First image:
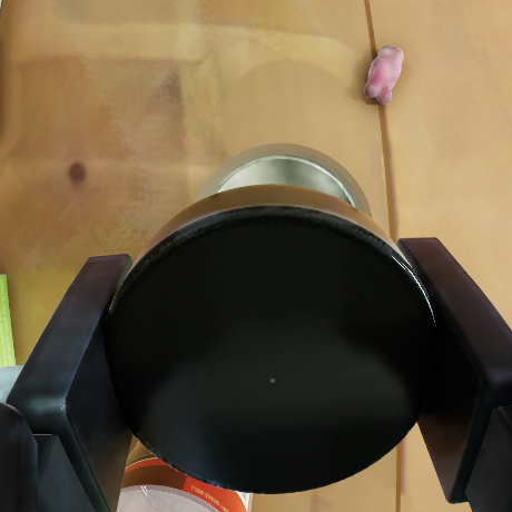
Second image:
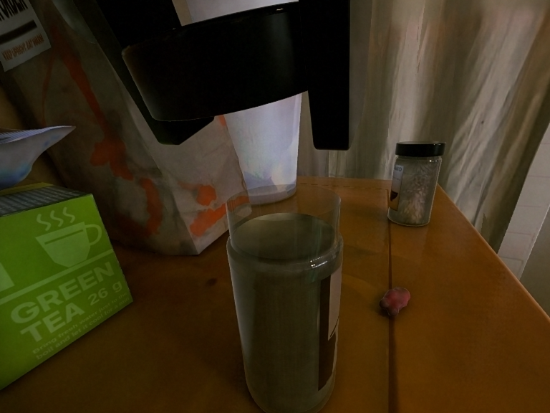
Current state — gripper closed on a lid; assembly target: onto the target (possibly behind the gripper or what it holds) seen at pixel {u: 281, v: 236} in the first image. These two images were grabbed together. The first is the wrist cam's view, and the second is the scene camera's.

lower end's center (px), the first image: (270, 332)
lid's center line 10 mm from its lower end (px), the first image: (271, 369)
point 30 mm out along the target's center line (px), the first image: (282, 234)
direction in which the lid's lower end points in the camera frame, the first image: [-0.01, -0.43, 0.90]
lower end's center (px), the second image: (242, 91)
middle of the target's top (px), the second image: (283, 230)
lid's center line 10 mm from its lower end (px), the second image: (230, 42)
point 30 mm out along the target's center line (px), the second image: (280, 149)
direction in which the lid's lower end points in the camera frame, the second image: [0.19, 0.78, 0.59]
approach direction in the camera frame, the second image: [0.05, 0.94, 0.34]
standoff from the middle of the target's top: 45.8 mm
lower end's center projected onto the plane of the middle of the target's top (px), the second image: (257, 248)
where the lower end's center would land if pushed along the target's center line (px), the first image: (274, 297)

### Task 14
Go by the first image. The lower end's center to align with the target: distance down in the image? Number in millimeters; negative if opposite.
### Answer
-14.9

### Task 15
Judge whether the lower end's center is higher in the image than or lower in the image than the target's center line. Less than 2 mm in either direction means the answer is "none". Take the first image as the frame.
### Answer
lower

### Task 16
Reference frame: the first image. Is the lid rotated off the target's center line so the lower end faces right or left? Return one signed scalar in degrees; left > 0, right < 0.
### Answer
2

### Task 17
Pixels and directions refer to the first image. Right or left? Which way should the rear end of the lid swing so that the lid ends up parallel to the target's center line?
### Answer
left

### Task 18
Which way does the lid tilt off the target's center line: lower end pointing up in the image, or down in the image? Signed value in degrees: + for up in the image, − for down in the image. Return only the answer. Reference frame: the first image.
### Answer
19

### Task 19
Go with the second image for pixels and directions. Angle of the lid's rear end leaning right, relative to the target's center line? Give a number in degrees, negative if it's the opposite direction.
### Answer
-9

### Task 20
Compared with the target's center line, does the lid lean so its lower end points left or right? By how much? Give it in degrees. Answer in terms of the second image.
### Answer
right, 9 degrees
